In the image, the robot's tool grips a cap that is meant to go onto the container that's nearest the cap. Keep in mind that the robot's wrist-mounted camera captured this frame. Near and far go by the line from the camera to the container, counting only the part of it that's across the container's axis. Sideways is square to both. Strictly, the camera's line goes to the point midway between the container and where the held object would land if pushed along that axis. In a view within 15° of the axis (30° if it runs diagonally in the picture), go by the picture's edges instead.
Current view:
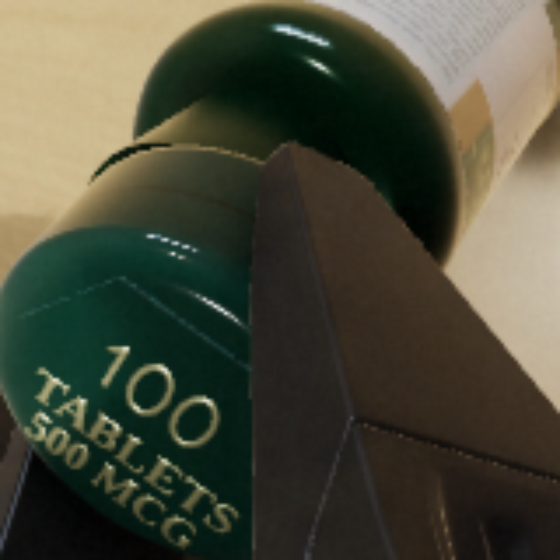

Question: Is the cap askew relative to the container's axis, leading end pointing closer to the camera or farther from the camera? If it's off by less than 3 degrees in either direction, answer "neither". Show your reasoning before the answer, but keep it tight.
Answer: Leading end at (225, 298)
10 mm back along its center line: (189, 359)
If it were straight, that would be at (176, 346)
The difference has a component of 0.9 px closer to the camera
At about 6.68 px/mm, that's 0.9 / 6.68 = 0.1 mm
Its rear end leans asin(0.1 / 10) = 1° that way, so its leading end points farther from the camera
Final answer: neither
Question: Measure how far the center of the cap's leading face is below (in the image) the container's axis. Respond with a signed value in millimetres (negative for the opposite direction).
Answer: +6.3
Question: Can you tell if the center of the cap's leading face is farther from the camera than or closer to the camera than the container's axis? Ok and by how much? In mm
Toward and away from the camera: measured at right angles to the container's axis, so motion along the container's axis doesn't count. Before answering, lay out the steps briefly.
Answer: Leading end at (225, 298), container at (181, 263)
Gap along the axis ≈ 4.2 mm
Pushed straight on, it lands at (243, 279)
Its miss has a component of 37.0 px closer to the camera
Scale that way ≈ 6.2 px/mm
Offset = 37.0 / 6.2 = 6.0 mm
Final answer: 6.0 mm closer
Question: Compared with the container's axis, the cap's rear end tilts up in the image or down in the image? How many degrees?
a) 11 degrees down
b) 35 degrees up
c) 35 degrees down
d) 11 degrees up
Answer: a
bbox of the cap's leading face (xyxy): [70, 142, 400, 438]
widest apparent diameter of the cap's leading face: 361 px
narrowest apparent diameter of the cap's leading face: 258 px
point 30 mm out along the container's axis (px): (7, 414)
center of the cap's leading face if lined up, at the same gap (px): (161, 280)
